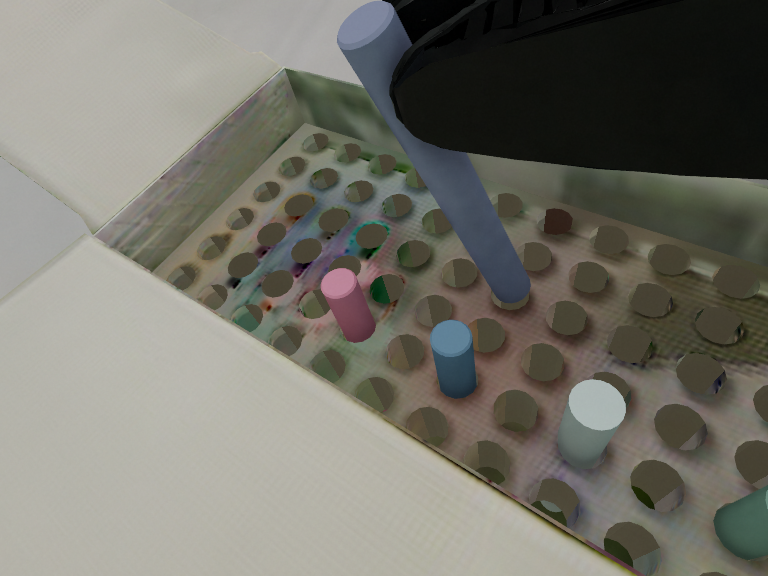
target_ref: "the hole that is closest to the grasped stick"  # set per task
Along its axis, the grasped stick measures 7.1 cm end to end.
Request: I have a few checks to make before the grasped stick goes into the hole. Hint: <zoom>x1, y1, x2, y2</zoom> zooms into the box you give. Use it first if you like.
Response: <zoom>440, 160, 590, 310</zoom>
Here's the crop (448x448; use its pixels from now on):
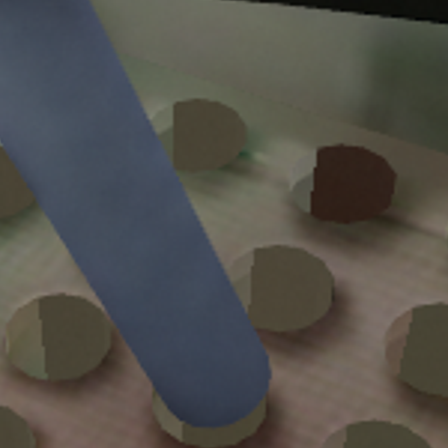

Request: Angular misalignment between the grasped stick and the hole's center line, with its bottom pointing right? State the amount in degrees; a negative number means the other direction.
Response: 15.5

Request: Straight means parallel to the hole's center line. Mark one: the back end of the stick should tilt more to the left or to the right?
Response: right

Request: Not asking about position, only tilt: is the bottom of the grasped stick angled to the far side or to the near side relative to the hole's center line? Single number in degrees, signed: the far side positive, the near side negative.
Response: 7.3

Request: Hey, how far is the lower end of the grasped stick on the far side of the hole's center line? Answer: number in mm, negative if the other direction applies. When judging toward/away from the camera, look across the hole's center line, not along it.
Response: 0.4

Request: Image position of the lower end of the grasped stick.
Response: (214, 378)

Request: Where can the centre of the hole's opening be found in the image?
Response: (209, 399)

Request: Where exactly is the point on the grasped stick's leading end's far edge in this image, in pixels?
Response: (215, 329)

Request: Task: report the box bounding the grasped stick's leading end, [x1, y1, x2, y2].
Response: [160, 329, 271, 428]

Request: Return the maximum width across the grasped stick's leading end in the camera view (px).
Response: 113

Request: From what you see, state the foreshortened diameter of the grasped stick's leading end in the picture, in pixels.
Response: 95

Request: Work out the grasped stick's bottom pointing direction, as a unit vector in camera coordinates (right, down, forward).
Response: [0.46, 0.45, 0.77]

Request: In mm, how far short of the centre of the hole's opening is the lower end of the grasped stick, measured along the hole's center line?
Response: 2.4 mm

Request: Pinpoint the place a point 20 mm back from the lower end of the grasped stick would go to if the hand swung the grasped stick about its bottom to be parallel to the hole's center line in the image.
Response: (223, 208)

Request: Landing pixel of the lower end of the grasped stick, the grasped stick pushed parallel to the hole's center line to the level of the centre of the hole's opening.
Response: (213, 395)
